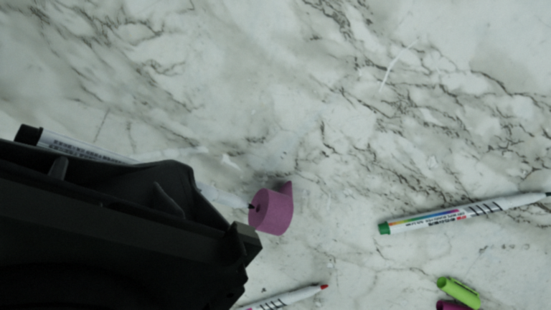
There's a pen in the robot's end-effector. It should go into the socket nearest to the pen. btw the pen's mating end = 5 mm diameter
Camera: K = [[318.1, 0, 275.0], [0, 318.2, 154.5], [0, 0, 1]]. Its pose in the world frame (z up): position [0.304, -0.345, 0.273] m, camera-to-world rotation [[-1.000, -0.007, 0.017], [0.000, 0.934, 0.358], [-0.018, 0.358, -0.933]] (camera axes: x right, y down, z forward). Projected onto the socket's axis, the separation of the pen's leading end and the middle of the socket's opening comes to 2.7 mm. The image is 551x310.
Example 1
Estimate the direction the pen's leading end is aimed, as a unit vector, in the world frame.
[-0.69, 0.54, -0.48]
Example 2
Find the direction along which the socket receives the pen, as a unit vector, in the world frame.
[-0.84, 0.46, -0.29]
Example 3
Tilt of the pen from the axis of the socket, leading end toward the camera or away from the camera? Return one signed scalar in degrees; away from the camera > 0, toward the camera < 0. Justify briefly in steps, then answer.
If it were straight, the pen would be seen about 65° from end-on
It's seen about 51° from end-on
Its back end leans 65 - 51 = 14° toward the camera, so its leading end points away from the camera
So: 14
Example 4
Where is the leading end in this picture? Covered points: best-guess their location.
[254, 207]
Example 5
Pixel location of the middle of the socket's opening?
[258, 208]
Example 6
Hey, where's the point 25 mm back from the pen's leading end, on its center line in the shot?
[225, 198]
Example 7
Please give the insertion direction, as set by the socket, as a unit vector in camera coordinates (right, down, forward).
[0.84, 0.33, 0.42]
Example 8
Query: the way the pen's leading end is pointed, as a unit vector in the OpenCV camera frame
[0.70, 0.34, 0.63]
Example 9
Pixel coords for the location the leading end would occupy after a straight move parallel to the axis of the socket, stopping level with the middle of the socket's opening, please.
[257, 208]
